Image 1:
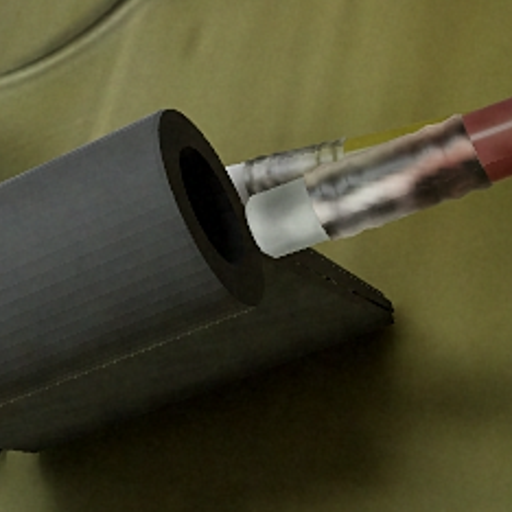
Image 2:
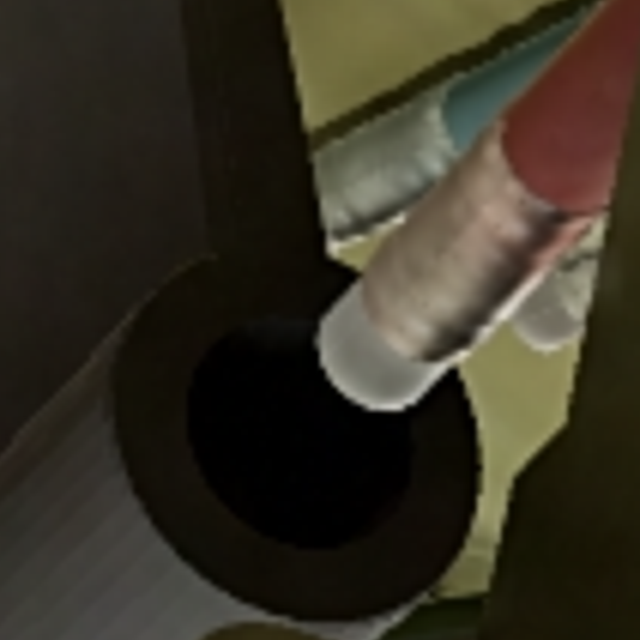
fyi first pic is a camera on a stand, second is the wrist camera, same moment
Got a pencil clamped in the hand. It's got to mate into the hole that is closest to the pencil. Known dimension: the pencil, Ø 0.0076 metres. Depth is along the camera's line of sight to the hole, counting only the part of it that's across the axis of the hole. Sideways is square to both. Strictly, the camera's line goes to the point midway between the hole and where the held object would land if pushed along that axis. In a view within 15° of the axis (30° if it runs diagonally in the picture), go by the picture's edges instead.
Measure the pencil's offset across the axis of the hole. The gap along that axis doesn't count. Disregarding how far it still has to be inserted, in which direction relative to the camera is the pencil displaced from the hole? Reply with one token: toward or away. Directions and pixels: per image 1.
away

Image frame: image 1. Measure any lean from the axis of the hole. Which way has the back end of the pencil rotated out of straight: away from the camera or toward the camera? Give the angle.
Away from the camera, 3°

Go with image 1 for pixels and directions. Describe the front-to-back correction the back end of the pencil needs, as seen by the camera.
Leaning toward the camera

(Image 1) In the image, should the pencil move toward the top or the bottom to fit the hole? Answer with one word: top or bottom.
top

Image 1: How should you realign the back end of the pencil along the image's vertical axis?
Tilt it up

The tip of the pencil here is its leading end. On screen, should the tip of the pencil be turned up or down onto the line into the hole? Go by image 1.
down
